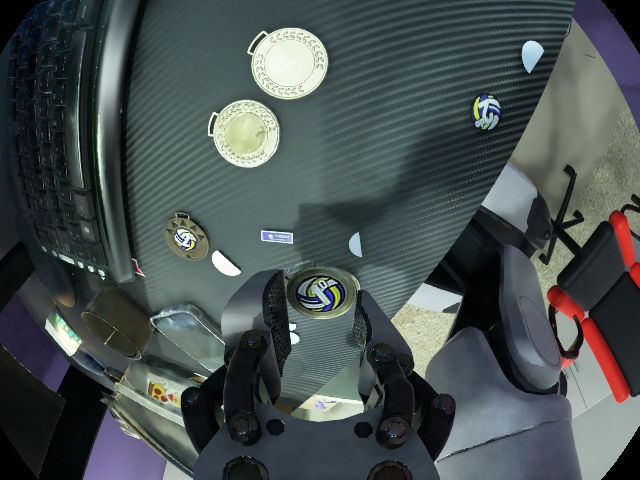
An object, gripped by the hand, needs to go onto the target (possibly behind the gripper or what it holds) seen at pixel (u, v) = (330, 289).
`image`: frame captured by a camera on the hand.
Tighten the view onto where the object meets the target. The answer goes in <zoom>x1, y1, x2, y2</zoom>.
<zoom>220, 110, 460, 350</zoom>
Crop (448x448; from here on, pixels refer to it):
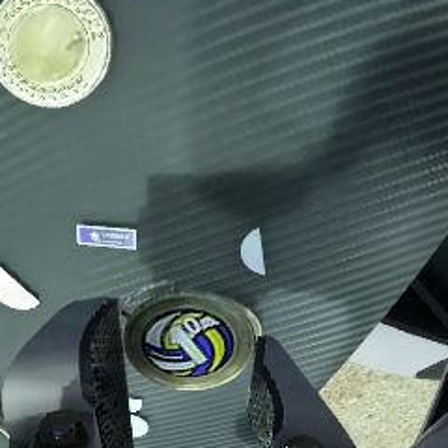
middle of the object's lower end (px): (185, 337)
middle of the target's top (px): (206, 334)
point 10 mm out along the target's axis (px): (206, 353)
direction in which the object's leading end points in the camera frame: [0.03, -0.50, 0.86]
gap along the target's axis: 30.4 mm
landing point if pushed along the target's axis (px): (189, 273)

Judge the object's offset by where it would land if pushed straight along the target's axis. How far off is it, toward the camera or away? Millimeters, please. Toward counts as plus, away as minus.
+29.5 mm

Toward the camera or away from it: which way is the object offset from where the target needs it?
Toward

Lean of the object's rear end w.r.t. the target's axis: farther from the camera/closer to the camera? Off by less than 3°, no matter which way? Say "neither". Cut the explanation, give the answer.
closer

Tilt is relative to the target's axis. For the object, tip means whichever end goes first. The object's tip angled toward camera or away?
away

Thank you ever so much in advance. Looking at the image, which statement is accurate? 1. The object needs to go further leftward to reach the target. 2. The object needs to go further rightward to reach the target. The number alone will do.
2

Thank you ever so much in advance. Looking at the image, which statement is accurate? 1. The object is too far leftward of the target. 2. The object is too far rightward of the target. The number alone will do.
1
